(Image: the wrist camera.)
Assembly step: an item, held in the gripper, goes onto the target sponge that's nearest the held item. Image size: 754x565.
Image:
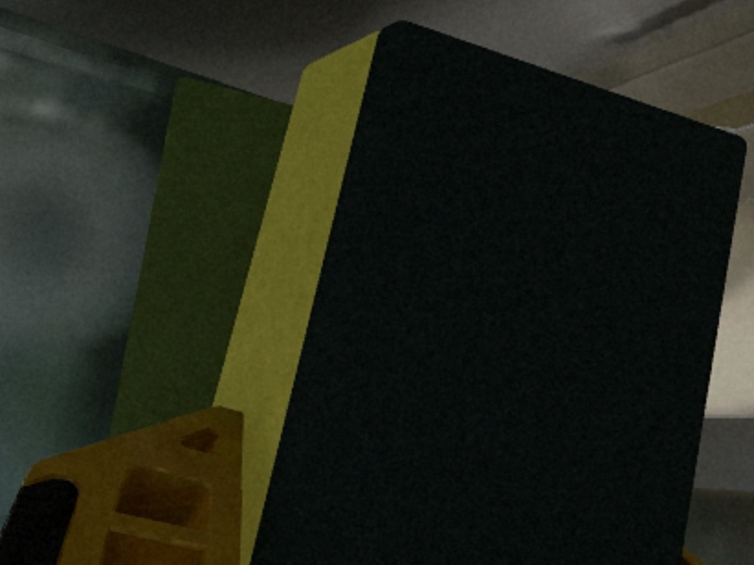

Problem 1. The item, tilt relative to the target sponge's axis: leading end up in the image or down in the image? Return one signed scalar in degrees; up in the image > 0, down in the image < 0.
-1
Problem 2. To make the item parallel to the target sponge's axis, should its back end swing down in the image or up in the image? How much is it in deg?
down, 1°
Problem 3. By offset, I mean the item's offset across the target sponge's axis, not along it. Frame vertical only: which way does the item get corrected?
Toward the top
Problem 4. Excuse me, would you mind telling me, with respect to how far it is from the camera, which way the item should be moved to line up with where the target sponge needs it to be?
Nearer the camera
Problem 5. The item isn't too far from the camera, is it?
Yes, it is.
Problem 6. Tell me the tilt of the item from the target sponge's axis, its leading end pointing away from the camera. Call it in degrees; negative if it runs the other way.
10
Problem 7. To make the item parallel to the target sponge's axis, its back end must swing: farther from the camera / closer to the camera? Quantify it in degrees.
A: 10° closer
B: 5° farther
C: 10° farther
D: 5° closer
C
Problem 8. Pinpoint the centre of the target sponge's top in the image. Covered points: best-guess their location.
(309, 322)
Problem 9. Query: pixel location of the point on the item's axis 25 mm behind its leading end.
(509, 344)
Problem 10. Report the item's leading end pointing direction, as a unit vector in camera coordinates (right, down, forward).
[-0.45, 0.20, 0.87]
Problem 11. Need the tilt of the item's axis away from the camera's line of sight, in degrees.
26°
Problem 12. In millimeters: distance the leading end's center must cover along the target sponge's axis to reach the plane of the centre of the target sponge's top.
42.9 mm
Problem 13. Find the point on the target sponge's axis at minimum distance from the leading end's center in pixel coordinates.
(414, 304)
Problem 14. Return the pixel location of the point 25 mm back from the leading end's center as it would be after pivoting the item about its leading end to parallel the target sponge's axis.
(530, 345)
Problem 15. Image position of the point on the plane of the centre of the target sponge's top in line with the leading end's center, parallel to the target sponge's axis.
(334, 362)
